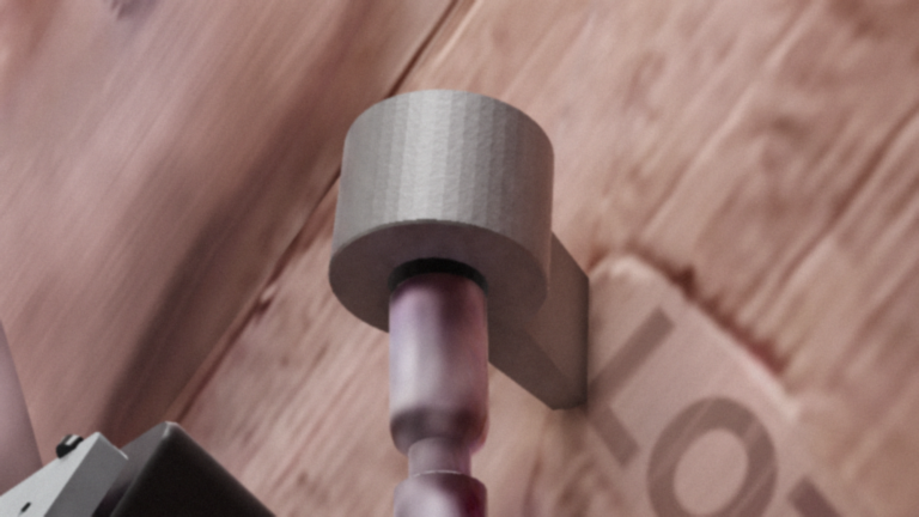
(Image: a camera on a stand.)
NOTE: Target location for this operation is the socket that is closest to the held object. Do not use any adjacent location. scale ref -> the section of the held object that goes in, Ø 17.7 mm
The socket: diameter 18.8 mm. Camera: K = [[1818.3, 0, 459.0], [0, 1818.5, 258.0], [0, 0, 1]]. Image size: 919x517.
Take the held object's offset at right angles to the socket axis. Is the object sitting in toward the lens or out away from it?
in

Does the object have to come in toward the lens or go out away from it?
out

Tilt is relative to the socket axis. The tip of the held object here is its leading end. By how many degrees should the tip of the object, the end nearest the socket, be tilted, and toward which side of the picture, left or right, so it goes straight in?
5° to the right

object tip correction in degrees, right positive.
5

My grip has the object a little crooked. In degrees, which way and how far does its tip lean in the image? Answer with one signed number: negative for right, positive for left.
5°
